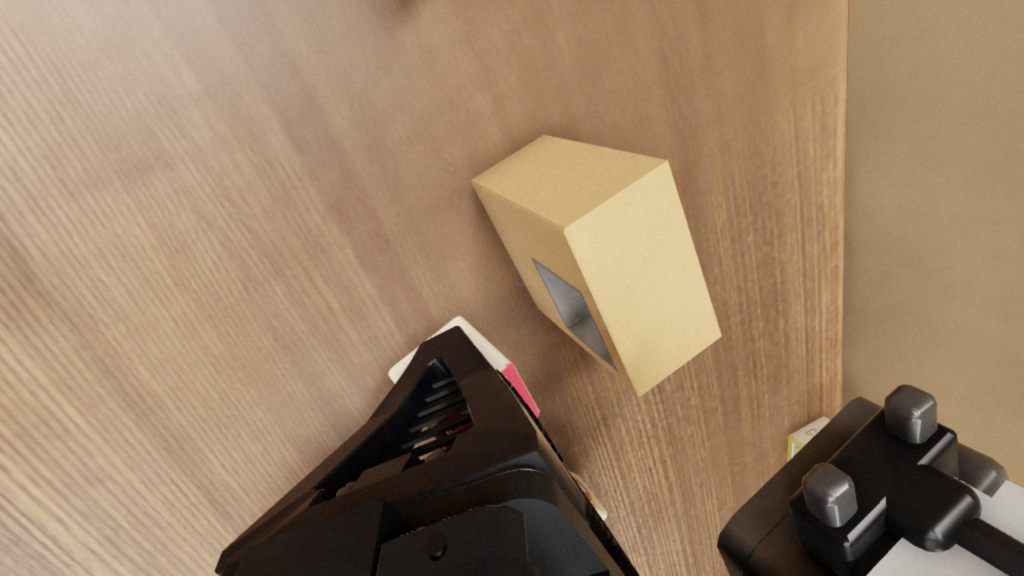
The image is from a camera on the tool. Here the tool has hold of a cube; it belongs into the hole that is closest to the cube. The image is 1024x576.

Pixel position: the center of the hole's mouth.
[573, 312]
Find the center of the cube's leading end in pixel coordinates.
[500, 363]
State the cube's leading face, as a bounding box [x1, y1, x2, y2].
[459, 313, 541, 414]
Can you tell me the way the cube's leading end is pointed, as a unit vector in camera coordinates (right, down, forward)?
[0.76, -0.61, 0.24]
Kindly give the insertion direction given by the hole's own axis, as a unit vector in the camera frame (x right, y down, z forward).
[0.82, -0.55, 0.15]
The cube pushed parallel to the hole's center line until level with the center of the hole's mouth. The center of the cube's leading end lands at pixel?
[573, 313]
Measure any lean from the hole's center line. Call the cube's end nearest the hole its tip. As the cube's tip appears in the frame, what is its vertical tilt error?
Tip tilted up
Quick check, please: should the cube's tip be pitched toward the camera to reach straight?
Yes
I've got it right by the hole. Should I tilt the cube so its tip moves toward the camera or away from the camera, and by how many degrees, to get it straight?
Tip toward the camera, 4.9°
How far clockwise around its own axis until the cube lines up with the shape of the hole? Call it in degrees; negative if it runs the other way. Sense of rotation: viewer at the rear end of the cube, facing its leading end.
-12.4
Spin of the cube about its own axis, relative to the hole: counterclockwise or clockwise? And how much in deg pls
12.4 degrees clockwise
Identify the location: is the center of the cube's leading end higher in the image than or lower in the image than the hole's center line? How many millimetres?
0.2 mm lower
